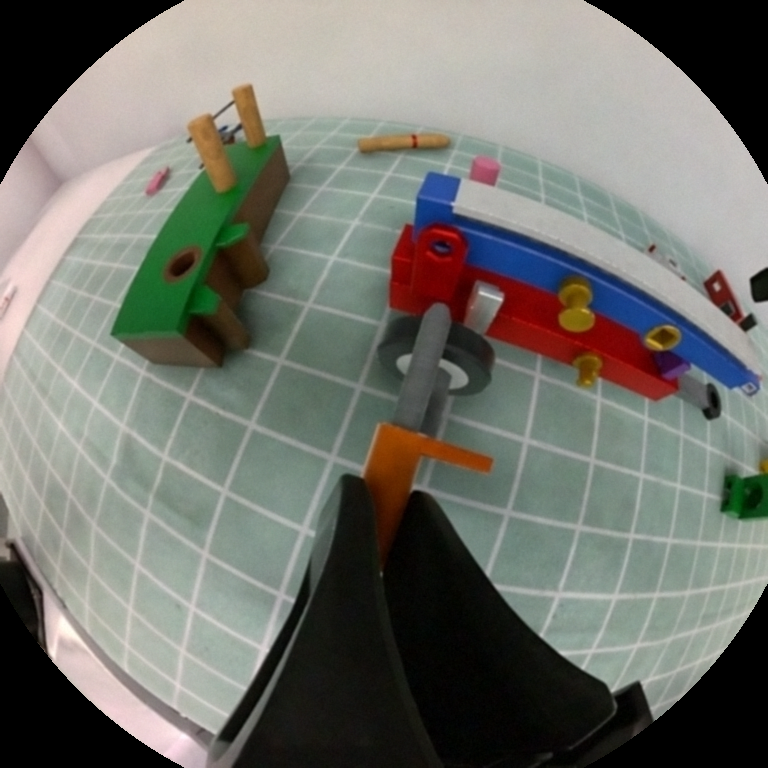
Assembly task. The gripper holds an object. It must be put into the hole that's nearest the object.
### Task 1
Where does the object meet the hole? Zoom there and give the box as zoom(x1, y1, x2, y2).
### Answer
zoom(310, 220, 540, 450)
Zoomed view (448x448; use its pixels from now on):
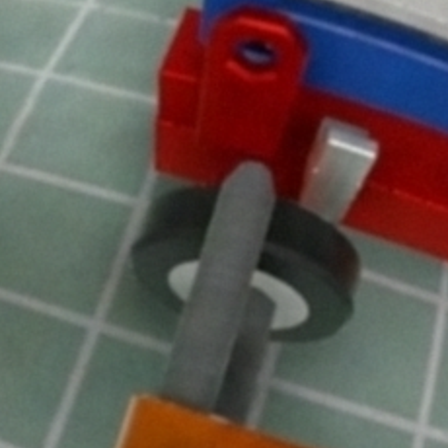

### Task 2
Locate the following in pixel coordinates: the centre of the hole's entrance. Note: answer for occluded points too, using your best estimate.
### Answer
(253, 60)

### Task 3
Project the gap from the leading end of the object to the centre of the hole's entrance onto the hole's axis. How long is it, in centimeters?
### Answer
2.97 cm

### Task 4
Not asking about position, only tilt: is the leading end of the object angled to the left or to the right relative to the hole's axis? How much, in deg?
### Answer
right, 1°

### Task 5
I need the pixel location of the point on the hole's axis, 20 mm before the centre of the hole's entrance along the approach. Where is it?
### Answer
(230, 138)

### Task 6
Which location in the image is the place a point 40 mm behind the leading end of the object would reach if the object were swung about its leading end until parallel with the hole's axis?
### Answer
(181, 425)

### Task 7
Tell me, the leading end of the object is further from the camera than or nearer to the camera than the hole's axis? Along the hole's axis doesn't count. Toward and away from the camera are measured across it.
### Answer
nearer

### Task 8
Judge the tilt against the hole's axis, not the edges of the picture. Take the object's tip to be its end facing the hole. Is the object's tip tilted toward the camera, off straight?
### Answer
Yes.

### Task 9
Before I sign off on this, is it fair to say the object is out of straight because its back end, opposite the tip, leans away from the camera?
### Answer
Yes

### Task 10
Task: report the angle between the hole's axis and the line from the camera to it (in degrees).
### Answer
44°

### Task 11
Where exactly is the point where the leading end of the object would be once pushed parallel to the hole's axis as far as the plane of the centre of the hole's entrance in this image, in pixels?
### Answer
(288, 43)

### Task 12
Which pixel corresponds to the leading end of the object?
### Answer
(255, 168)
